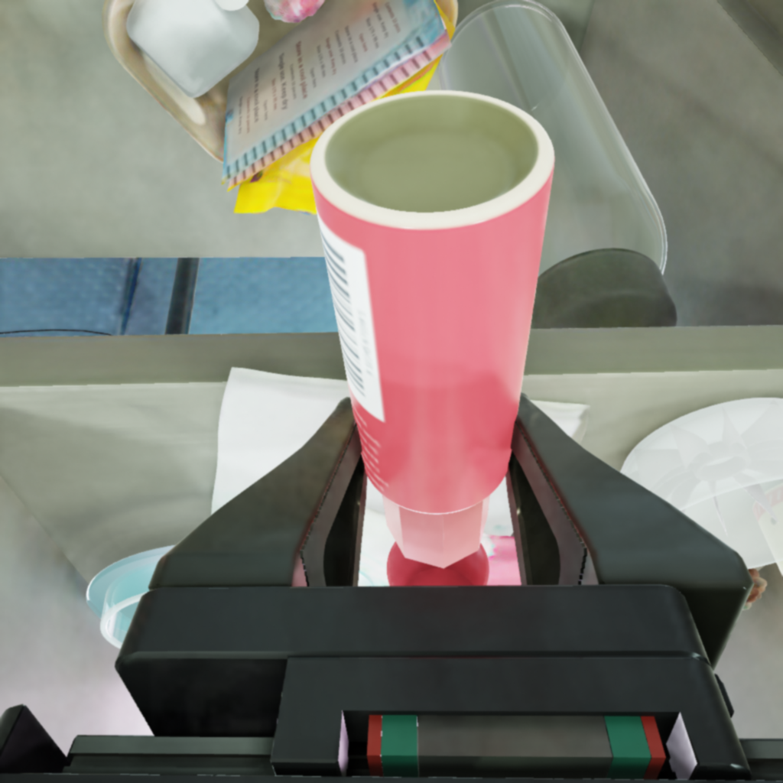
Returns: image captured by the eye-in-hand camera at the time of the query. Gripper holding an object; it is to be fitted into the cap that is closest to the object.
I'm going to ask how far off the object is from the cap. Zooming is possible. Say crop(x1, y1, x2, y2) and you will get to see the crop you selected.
crop(230, 230, 660, 660)
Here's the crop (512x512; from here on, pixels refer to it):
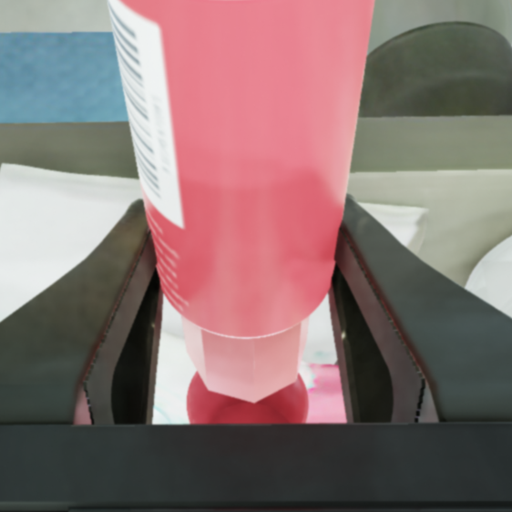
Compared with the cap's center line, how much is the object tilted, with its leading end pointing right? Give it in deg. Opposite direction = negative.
-1
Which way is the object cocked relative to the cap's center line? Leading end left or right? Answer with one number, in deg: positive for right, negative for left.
-1
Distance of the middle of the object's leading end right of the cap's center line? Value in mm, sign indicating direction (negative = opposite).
0.6
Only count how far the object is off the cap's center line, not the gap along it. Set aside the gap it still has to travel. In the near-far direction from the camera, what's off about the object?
It's too near the camera.
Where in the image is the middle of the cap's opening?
(247,400)
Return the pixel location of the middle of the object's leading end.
(246,346)
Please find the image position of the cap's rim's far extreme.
(244,348)
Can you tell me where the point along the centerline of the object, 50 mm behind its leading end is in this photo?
(243,220)
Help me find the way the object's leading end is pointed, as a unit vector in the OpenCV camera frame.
[0.06, 0.62, 0.78]
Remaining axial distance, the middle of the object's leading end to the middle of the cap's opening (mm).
37.7 mm
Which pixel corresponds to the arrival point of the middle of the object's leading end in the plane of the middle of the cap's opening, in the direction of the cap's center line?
(249,411)
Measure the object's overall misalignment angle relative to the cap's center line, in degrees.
1 degree
